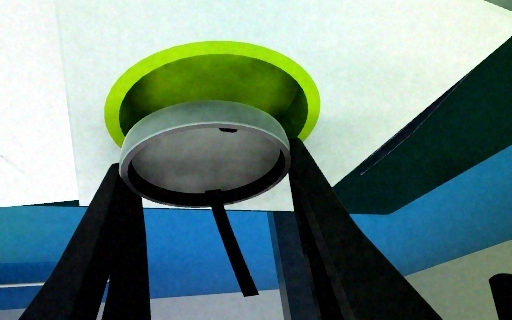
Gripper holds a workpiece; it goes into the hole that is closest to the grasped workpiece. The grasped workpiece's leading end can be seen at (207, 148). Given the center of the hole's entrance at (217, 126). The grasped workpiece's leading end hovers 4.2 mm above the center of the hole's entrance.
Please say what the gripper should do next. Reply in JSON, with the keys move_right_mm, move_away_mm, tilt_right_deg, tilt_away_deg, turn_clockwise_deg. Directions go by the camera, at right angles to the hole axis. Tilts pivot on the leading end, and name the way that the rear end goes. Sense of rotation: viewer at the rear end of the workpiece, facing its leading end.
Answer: {"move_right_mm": 3.5, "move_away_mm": -4.7, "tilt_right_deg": 0, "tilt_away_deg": 0, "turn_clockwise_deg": 0}
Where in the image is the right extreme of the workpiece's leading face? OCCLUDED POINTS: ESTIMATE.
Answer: (282, 142)
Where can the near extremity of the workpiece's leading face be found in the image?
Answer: (201, 95)
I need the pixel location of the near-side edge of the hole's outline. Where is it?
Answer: (213, 53)
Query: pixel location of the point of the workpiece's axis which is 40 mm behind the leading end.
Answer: (218, 288)
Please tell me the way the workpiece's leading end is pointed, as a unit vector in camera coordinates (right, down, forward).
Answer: [-0.14, -0.85, 0.51]
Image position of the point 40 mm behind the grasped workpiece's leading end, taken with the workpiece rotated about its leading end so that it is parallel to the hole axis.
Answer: (217, 288)
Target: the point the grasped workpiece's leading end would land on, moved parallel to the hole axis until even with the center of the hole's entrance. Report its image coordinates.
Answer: (206, 136)
